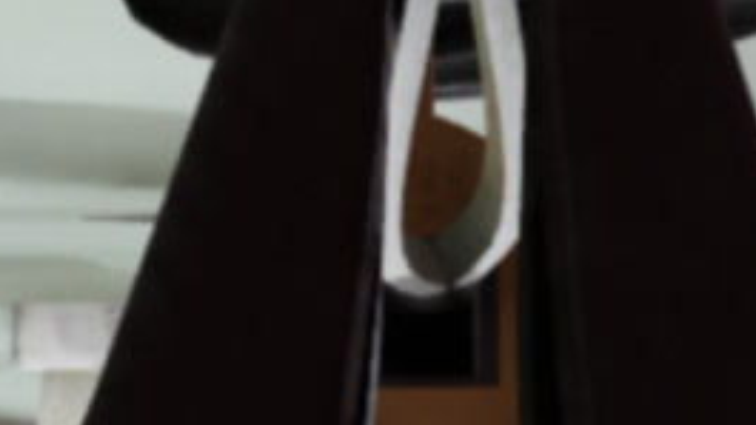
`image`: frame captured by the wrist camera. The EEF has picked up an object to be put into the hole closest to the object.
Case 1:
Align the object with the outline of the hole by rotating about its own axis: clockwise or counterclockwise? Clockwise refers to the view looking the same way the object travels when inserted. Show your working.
Across its leading end, its midline runs from (394, 279) to (487, 251)
Matched to the hole, that would run from (392, 265) to (490, 265)
So it's rolled about 18° counterclockwise
Final answer: Clockwise

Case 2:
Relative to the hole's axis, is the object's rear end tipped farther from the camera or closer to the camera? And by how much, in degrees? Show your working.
If it were straight, the object would be seen about 18° from end-on
It's seen about 25° from end-on
Its rear end leans 25 - 18 = 7° farther from the camera, so its leading end points closer to the camera
Final answer: Farther, 7°
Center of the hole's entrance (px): (361, 312)
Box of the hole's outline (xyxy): [243, 248, 478, 376]
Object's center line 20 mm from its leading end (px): (445, 81)
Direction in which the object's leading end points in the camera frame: [-0.02, 0.48, 0.88]
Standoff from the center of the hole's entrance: 7.5 mm
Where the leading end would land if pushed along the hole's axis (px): (440, 307)
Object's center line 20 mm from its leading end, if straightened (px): (443, 130)
